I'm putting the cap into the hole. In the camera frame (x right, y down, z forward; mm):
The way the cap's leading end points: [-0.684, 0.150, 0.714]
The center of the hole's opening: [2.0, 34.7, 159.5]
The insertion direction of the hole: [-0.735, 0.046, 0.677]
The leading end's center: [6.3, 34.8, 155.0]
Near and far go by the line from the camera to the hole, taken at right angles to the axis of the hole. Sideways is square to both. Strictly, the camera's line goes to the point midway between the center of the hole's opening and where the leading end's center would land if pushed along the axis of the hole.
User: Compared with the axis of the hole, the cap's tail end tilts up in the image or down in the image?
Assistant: up
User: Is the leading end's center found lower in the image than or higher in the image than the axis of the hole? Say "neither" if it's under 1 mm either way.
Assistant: neither
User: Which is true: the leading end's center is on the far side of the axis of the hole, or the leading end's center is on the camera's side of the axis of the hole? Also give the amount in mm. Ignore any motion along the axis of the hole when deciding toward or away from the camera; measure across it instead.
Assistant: camera's side, 0.3 mm
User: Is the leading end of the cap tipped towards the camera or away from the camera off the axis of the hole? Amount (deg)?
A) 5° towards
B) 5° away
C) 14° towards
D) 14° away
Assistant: B
